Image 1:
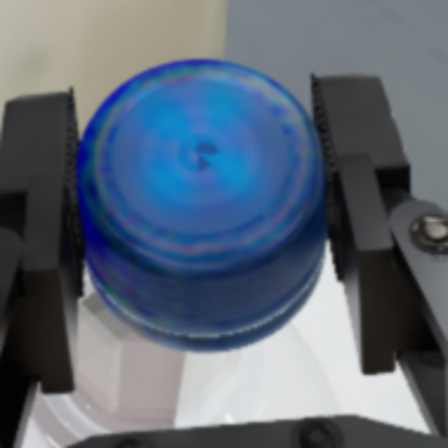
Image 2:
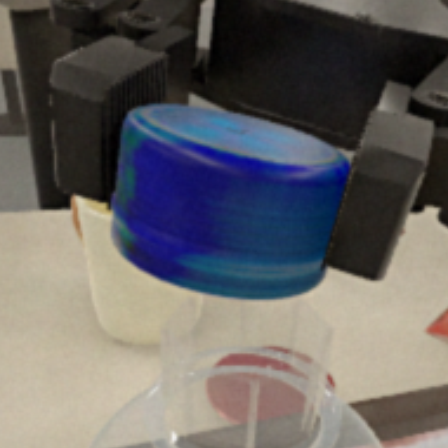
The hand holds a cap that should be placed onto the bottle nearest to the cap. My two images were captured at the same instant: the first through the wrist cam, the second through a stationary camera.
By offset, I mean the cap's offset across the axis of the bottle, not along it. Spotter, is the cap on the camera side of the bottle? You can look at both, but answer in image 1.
Yes
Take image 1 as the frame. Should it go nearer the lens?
No
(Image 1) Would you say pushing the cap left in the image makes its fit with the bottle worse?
No
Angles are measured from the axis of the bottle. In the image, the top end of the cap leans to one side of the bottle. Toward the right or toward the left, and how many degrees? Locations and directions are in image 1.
Toward the left, 6°
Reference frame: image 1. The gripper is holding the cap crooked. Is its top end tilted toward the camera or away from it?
toward
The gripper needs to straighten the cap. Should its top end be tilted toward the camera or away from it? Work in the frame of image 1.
away
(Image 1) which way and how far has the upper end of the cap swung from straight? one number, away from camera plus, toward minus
-7°
